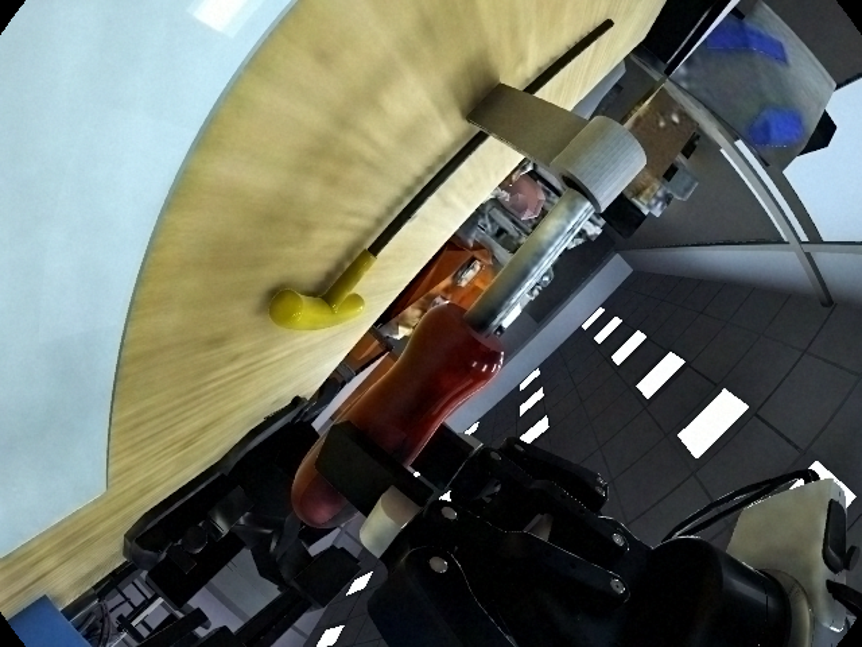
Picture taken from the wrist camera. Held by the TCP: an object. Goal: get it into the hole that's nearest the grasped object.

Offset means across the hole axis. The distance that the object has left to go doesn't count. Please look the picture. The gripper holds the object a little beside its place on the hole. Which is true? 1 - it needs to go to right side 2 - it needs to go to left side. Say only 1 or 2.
2
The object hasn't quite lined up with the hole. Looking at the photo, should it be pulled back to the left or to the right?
It should be pulled back to the left.
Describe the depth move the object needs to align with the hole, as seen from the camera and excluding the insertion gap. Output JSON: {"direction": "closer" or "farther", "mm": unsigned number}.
{"direction": "farther", "mm": 4}
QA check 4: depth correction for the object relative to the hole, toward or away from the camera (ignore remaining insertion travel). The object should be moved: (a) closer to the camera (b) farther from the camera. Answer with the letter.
b
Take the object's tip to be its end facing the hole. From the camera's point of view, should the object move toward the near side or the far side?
Toward the far side.
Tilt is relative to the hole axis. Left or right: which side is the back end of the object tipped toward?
Right
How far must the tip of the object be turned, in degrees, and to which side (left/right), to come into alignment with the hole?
4 degrees, right
